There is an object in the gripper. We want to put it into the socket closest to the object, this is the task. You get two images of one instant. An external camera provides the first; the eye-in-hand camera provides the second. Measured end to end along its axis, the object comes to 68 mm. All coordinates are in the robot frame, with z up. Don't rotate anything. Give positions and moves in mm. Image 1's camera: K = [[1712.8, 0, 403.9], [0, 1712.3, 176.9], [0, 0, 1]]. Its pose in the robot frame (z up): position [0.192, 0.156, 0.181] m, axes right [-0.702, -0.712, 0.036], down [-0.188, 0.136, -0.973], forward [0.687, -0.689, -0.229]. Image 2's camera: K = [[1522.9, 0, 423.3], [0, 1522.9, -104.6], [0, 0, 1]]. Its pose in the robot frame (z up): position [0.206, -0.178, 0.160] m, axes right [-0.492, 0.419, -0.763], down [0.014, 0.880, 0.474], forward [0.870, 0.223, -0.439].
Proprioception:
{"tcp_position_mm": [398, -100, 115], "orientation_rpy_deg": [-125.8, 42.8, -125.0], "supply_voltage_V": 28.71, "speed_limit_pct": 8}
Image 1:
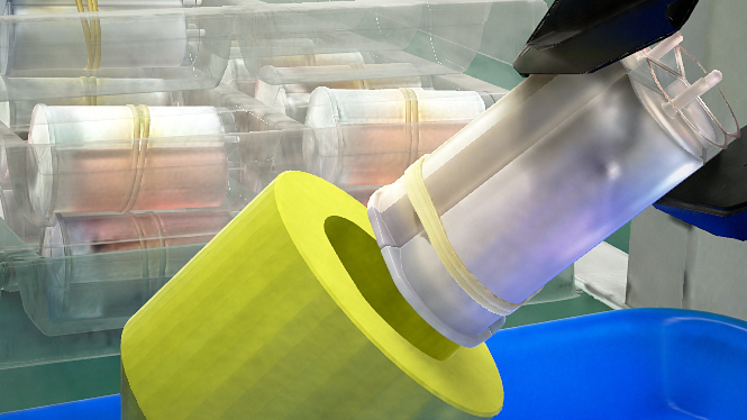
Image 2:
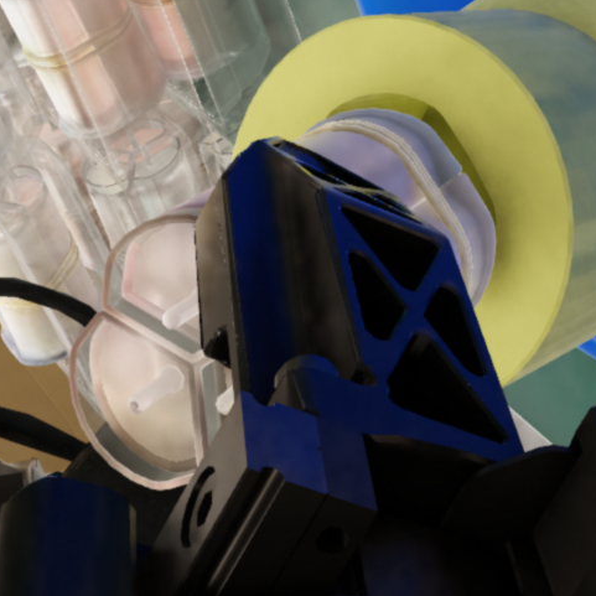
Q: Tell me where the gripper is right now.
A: [398, -100, 115]

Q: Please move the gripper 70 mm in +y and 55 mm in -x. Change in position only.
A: [-55, 70, 0]
